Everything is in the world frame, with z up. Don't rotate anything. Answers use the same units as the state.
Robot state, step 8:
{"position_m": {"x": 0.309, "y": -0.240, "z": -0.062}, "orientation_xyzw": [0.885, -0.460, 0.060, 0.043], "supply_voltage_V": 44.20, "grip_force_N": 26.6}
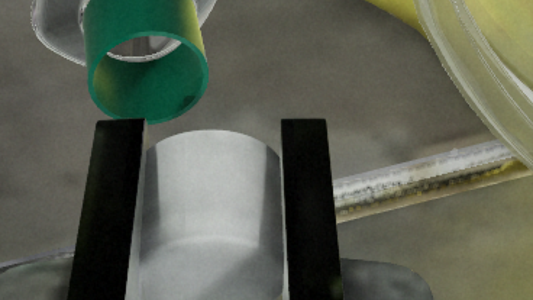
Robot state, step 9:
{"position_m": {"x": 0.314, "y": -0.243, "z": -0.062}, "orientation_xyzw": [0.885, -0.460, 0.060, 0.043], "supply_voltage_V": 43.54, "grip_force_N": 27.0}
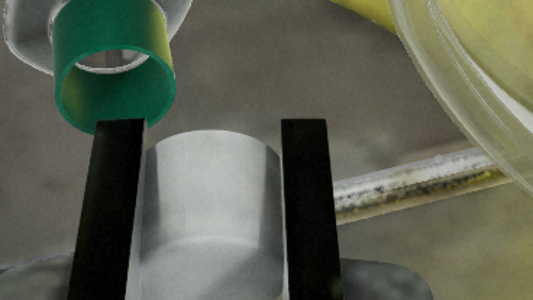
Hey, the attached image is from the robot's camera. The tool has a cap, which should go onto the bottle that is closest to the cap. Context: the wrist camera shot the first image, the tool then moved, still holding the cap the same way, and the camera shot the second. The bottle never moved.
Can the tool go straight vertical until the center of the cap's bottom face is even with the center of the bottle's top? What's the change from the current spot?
{"x": 0.000, "y": 0.000, "z": -0.022}
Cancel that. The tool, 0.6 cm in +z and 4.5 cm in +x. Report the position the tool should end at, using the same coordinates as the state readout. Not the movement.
{"x": 0.359, "y": -0.243, "z": -0.056}
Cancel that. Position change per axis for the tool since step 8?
{"x": 0.005, "y": -0.003, "z": 0.000}
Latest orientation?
[0.885, -0.460, 0.060, 0.043]
